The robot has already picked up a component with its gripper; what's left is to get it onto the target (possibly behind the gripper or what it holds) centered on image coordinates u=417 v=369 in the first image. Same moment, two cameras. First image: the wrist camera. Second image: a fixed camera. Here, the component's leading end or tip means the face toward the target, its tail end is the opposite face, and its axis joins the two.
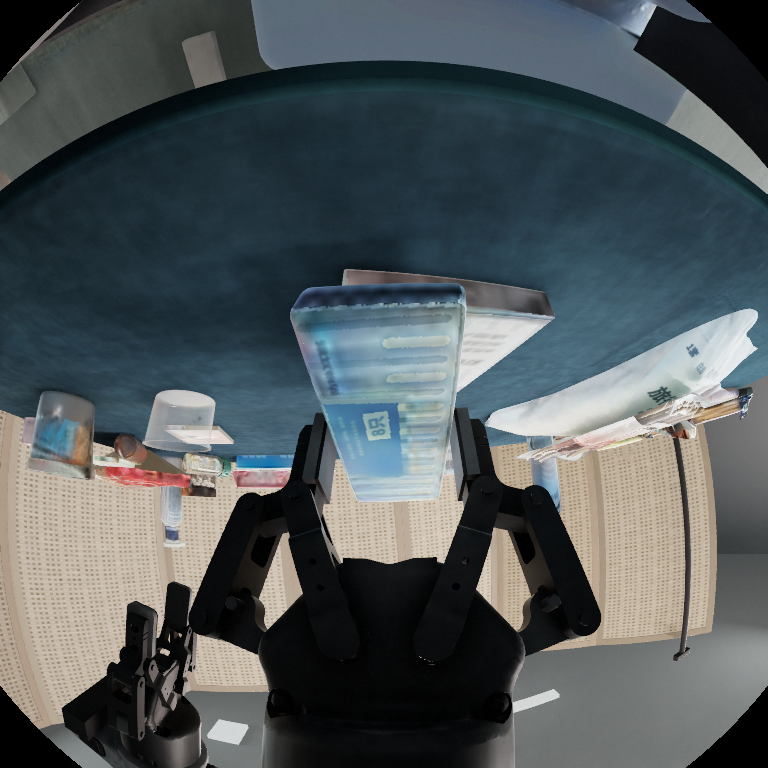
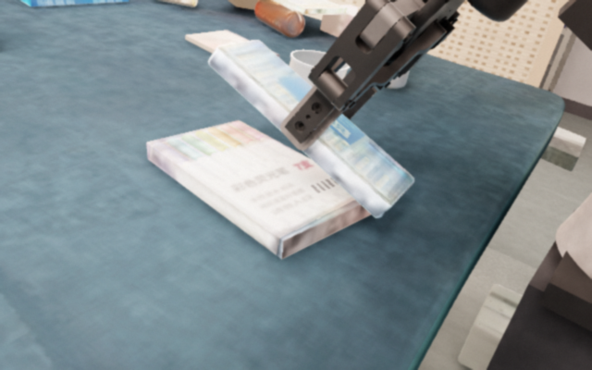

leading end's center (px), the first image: (393, 417)
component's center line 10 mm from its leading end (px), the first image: (393, 434)
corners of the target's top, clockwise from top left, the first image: (349, 298), (557, 317), (447, 402), (327, 403)
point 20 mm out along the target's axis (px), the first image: (421, 403)
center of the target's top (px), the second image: (259, 168)
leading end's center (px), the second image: (307, 130)
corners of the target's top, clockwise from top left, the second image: (140, 141), (242, 118), (379, 195), (283, 241)
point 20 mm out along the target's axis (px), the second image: (263, 141)
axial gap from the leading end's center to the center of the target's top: 32 mm
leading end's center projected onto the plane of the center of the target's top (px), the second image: (299, 172)
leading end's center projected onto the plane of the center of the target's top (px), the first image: (388, 356)
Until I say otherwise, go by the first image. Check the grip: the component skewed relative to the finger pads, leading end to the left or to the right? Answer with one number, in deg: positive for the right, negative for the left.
-1
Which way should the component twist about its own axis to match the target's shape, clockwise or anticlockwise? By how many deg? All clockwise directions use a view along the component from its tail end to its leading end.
clockwise, 15°
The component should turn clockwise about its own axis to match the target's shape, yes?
yes
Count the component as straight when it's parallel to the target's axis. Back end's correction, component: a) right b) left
a
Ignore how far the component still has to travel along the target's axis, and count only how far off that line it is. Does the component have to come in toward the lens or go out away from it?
out
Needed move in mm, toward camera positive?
-24 mm
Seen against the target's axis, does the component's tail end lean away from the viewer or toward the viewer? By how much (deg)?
toward, 24°
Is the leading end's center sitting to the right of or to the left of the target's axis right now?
left
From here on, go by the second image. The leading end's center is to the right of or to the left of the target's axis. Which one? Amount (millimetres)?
right, 27 mm
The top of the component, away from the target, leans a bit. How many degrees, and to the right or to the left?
23° to the right
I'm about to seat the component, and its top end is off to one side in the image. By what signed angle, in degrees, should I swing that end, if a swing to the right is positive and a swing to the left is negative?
-23°
